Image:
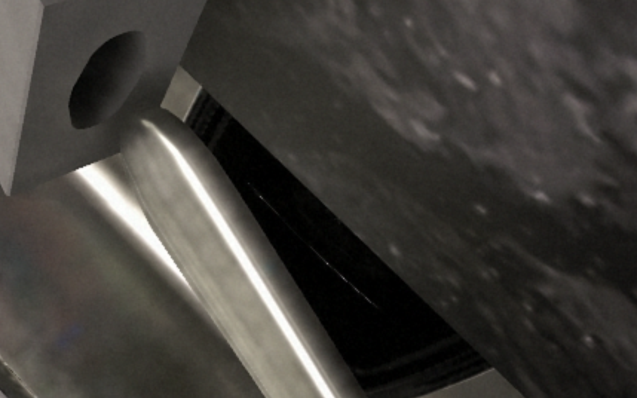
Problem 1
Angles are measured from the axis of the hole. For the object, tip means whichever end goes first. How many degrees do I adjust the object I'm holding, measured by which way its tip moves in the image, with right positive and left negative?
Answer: 3°

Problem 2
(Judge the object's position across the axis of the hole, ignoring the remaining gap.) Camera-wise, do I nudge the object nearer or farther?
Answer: nearer

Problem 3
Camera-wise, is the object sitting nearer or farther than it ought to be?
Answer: farther

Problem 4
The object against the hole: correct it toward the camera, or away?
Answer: toward the camera

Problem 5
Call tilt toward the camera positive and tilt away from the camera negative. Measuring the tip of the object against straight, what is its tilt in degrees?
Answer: +2°

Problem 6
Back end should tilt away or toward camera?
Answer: toward

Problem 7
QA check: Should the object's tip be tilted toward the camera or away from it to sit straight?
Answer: The tip should be tilted 2° away from the camera.
